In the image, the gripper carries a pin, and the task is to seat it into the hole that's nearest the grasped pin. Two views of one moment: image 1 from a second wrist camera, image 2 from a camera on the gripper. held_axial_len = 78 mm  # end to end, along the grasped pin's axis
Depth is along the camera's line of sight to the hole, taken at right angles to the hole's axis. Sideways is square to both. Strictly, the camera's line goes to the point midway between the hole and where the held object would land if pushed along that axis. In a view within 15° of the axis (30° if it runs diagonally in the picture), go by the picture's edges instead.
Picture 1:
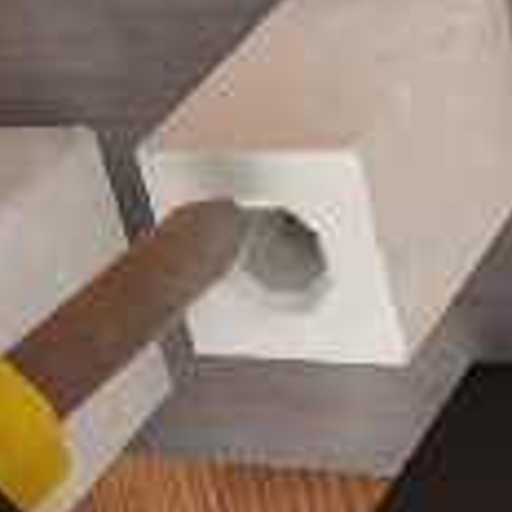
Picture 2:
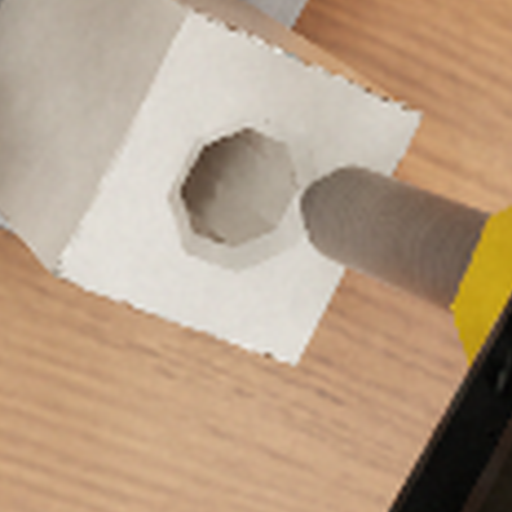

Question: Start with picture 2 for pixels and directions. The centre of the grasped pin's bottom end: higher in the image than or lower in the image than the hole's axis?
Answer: Lower
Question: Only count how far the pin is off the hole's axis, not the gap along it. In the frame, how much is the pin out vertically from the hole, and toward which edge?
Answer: 1.4 mm, toward the bottom edge
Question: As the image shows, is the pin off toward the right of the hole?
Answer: Yes
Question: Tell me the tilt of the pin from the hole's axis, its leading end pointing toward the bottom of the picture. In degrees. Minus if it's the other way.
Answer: +6.6
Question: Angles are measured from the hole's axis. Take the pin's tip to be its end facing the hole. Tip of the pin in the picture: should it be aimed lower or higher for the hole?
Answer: higher
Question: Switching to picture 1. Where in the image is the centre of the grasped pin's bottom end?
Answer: (231, 215)
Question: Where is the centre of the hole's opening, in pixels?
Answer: (270, 257)
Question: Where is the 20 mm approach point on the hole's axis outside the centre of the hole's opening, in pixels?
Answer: (175, 371)
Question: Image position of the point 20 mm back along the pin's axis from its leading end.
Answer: (107, 323)
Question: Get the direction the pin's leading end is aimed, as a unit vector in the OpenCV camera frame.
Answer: [0.63, -0.55, 0.55]
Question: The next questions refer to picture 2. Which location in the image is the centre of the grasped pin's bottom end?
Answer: (320, 202)
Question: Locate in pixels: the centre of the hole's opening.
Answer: (246, 193)
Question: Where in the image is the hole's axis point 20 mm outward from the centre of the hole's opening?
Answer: (342, 275)
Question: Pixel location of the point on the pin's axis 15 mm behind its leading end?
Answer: (408, 238)
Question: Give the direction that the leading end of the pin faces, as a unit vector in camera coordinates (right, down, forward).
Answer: [-0.57, -0.06, 0.82]
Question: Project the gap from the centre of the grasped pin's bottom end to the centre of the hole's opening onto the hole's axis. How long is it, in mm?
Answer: 1.7 mm
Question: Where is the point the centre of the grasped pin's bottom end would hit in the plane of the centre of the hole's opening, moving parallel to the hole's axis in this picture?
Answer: (313, 196)
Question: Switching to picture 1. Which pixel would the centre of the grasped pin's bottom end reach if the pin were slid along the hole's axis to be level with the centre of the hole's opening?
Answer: (238, 206)
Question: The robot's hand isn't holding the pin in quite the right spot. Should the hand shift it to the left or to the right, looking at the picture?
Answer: It should shift it to the right.
